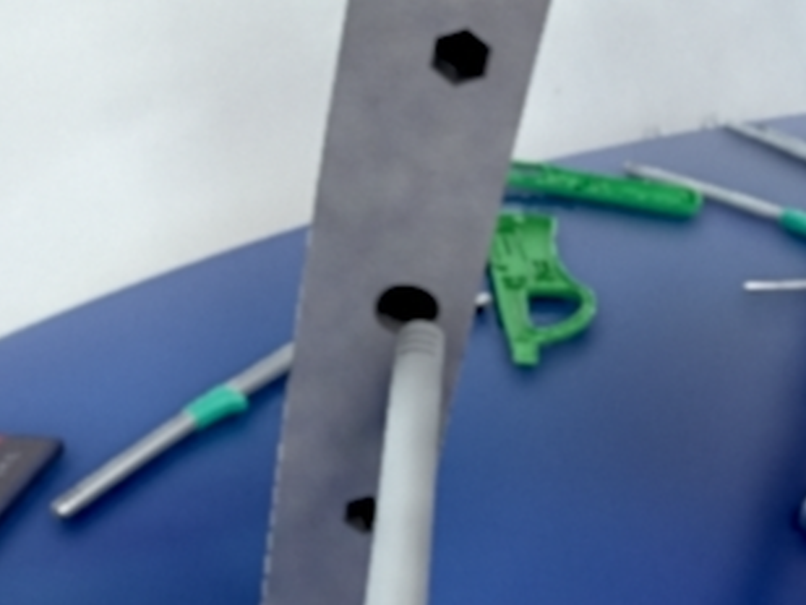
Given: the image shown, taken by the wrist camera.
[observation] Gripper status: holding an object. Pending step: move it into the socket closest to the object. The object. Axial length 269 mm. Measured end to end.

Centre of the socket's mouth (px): (407, 309)
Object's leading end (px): (421, 333)
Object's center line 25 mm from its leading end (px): (417, 423)
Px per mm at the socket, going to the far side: 4.9
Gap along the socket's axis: 6.1 mm
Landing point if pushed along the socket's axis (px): (423, 319)

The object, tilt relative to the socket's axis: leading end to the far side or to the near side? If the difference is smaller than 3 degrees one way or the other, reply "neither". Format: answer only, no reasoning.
Near side

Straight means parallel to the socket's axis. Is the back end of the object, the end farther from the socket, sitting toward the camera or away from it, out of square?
Away from it

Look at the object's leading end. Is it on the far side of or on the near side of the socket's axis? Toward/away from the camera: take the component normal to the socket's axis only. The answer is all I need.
Far side

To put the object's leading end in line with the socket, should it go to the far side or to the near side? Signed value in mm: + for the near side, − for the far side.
1.7

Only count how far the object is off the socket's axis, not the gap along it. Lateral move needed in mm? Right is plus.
-3.1 mm

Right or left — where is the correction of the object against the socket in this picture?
Left

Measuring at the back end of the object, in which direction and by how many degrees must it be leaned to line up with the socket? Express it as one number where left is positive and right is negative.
+2°

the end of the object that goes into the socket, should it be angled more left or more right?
right
